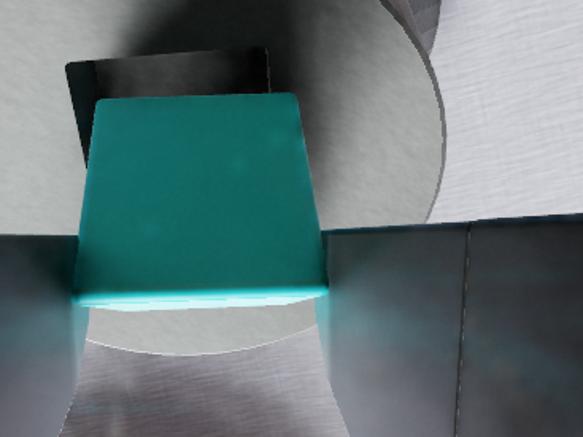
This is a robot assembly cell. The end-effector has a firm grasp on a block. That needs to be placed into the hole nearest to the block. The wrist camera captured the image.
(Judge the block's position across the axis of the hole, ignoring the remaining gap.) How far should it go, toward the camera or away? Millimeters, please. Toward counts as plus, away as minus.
+3.7 mm

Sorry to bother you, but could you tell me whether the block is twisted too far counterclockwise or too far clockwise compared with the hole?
Clockwise

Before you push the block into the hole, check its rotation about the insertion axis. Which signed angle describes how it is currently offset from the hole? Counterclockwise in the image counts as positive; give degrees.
-4°

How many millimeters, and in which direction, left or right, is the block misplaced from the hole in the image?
3.1 mm, right

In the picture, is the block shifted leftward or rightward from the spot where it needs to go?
It's shifted rightward.
